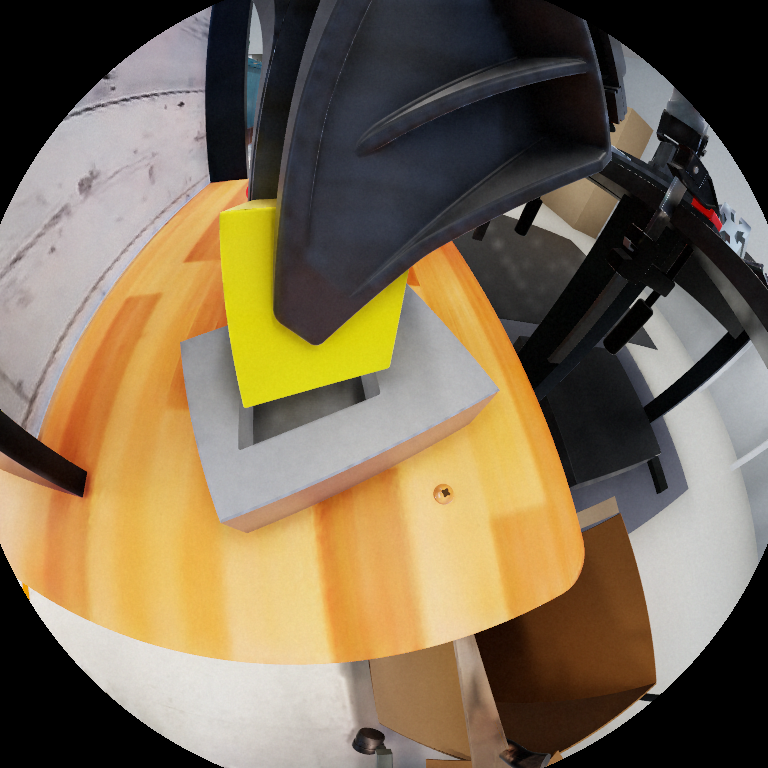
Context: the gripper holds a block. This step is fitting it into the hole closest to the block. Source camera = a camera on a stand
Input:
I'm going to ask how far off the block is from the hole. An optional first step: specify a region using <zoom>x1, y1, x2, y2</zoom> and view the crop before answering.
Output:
<zoom>190, 230, 460, 500</zoom>
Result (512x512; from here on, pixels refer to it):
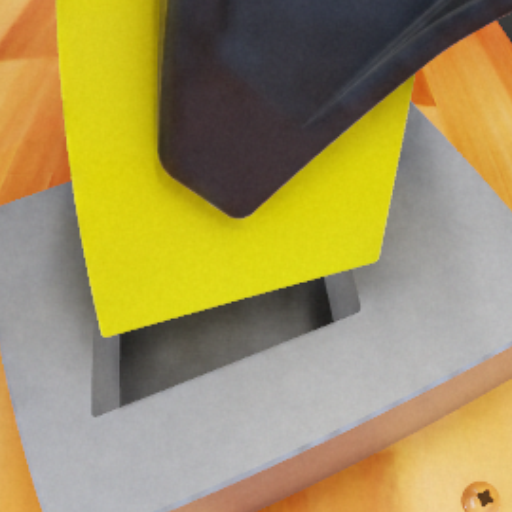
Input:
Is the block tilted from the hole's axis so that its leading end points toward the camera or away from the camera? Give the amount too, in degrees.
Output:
Toward, 16°
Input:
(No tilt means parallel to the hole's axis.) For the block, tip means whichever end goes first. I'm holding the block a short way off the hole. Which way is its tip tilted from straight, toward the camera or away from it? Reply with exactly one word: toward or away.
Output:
toward
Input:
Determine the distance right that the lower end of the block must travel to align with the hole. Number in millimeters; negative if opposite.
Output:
-3
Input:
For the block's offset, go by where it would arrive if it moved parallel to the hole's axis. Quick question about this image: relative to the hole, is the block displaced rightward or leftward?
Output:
It's displaced rightward.
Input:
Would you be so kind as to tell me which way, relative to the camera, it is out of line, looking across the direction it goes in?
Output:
Away from the camera
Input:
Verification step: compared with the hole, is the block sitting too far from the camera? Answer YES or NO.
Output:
YES
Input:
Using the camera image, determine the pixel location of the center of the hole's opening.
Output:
(223, 268)
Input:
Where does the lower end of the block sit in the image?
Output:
(244, 234)
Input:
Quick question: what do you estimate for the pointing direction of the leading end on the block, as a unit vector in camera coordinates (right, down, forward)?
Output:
[-0.15, 0.77, 0.62]
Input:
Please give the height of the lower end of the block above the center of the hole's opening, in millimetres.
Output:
6 mm
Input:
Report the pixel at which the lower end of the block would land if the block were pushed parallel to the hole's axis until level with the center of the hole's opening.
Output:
(244, 261)
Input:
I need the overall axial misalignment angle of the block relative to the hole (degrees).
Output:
16°
